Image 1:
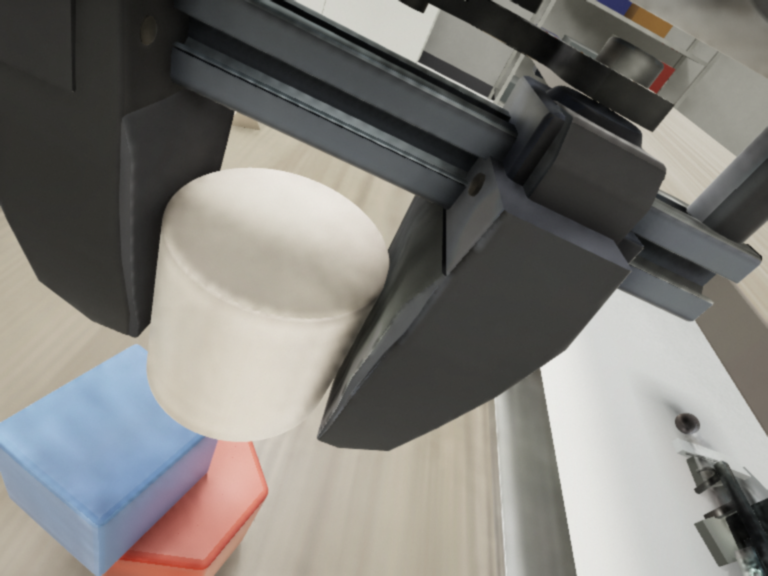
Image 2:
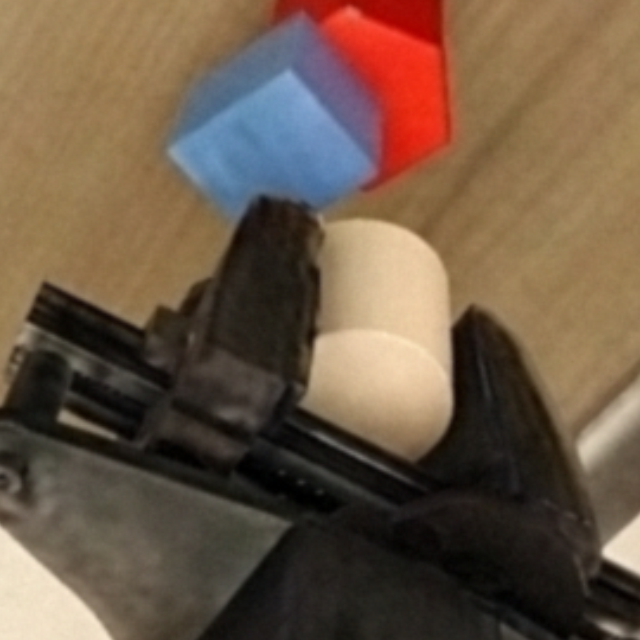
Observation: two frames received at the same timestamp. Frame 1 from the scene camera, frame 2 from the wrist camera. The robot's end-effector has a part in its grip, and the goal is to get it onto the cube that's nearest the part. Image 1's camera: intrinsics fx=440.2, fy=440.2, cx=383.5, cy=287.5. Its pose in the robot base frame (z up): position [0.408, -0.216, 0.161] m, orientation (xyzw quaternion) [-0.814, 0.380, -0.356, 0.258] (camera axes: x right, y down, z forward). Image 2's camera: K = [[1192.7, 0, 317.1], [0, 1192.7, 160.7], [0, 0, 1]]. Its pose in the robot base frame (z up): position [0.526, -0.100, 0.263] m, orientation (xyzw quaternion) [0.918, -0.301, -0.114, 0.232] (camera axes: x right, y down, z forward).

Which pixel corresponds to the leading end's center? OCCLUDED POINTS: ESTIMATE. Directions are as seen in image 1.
(244, 361)
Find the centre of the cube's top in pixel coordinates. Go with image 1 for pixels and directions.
(119, 420)
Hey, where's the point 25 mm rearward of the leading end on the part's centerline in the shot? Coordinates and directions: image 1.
(279, 254)
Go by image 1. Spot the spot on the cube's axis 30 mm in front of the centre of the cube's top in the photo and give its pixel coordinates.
(122, 324)
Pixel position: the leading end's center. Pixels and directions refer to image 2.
(360, 289)
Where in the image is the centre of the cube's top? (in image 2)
(272, 163)
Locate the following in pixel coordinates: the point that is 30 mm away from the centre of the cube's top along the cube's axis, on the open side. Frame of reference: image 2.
(253, 253)
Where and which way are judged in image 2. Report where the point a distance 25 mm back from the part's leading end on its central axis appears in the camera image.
(353, 388)
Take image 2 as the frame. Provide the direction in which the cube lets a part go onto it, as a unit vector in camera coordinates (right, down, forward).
[0.07, -0.49, 0.87]
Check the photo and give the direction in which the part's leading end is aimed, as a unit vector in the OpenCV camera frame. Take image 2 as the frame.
[0.07, -0.51, 0.86]
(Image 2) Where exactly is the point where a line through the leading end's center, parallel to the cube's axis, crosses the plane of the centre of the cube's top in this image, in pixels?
(366, 202)
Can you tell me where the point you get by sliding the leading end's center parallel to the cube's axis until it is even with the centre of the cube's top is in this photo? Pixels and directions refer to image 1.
(219, 440)
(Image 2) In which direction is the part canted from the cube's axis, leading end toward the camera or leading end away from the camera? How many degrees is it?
toward, 1°
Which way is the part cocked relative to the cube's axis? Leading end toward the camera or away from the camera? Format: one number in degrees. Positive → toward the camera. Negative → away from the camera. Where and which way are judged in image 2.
1
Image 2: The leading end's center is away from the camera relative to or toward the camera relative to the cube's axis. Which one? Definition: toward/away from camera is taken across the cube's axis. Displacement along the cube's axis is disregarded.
away
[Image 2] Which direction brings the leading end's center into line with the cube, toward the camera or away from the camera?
toward
